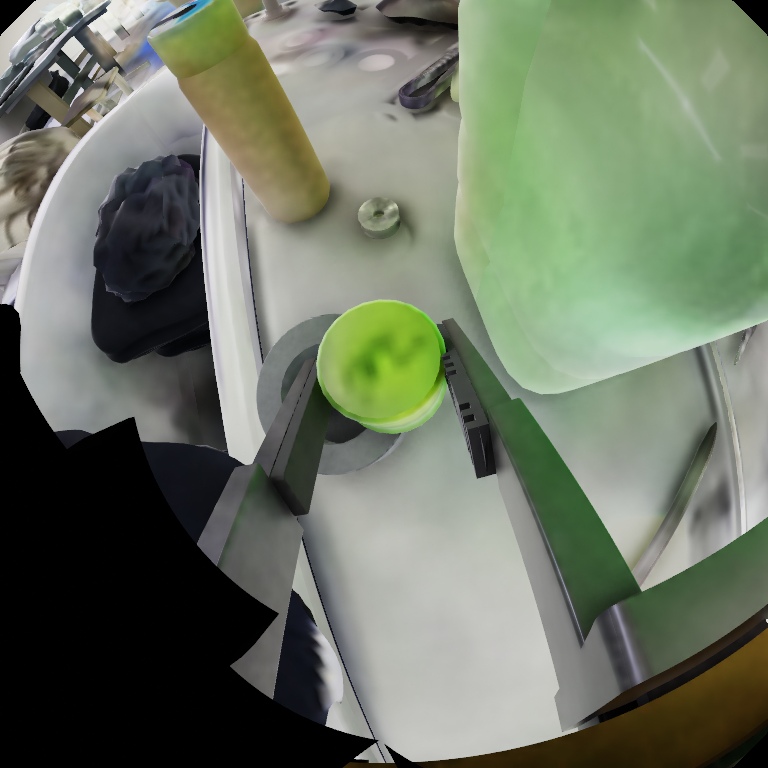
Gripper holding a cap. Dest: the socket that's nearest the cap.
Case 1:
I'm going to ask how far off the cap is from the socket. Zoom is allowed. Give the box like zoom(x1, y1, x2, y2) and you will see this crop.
zoom(270, 190, 640, 560)
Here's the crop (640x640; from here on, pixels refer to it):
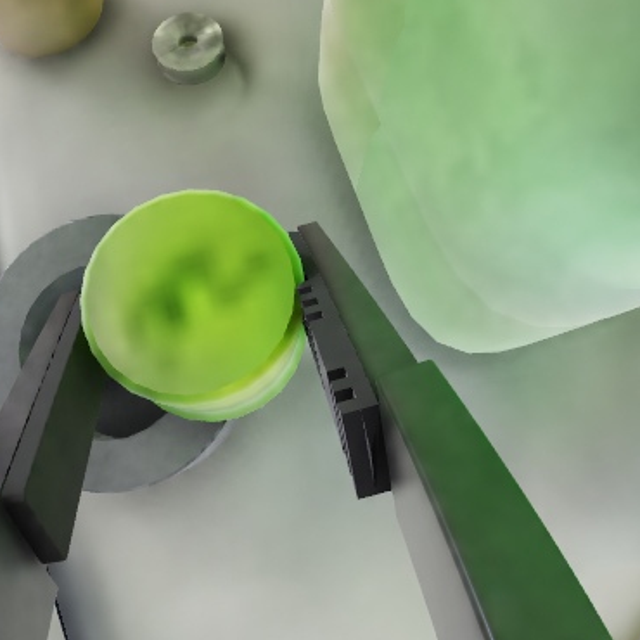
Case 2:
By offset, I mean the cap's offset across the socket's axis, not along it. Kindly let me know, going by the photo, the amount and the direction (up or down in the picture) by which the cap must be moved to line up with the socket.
Down, 3.7 mm
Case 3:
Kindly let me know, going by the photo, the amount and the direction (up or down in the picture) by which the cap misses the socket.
Up, 3.7 mm
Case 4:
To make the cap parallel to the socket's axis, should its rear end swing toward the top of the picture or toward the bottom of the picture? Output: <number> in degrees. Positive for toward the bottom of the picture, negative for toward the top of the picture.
3
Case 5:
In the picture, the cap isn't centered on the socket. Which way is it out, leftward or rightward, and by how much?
Rightward, 23.4 mm
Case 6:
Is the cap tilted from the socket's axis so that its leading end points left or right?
right
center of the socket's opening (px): (101, 349)
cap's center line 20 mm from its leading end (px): (191, 303)
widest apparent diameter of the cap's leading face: 186 px
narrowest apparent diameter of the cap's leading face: 181 px
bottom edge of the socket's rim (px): (100, 442)
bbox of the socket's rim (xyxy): [18, 262, 192, 441]
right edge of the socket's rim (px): (192, 348)
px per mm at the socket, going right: 4.6
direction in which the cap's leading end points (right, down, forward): [0.19, 0.19, 0.96]
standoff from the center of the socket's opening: 3.5 mm
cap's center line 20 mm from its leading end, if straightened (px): (197, 309)
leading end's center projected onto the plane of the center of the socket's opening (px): (213, 329)
